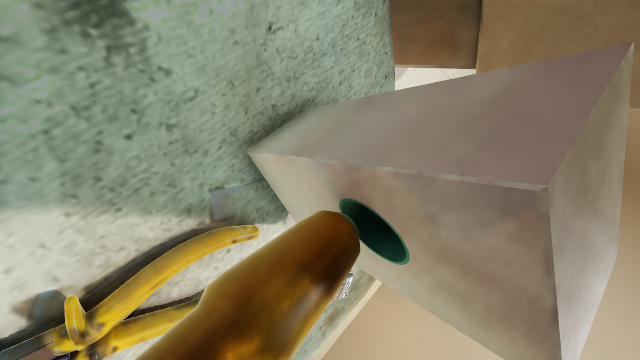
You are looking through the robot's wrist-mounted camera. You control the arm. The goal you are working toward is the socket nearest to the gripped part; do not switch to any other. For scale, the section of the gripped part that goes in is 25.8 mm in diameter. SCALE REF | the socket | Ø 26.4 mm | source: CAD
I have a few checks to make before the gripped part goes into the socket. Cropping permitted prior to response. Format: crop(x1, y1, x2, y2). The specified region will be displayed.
crop(170, 30, 500, 360)
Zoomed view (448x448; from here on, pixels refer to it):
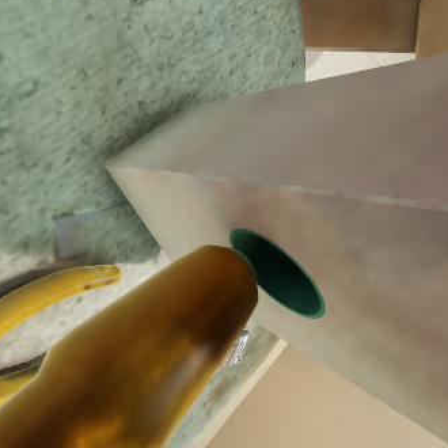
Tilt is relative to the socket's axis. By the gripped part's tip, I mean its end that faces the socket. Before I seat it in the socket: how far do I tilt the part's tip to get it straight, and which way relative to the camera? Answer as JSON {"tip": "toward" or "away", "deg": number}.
{"tip": "toward", "deg": 12}
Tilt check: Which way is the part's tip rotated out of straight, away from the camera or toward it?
The tip is rotated 12° away from the camera.
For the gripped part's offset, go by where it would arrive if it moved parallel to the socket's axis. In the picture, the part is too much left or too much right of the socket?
Too much left
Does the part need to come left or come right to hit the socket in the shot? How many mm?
Right, 7.4 mm
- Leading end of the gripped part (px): [238, 264]
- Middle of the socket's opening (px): [272, 274]
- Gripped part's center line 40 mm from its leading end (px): [101, 400]
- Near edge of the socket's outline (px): [290, 259]
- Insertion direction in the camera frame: [0.70, -0.61, 0.37]
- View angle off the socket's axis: 68 deg
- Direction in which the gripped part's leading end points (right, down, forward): [0.67, -0.50, 0.55]
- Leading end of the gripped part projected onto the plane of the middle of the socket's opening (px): [251, 252]
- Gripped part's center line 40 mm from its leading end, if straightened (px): [104, 399]
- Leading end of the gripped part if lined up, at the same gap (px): [260, 287]
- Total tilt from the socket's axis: 12 deg
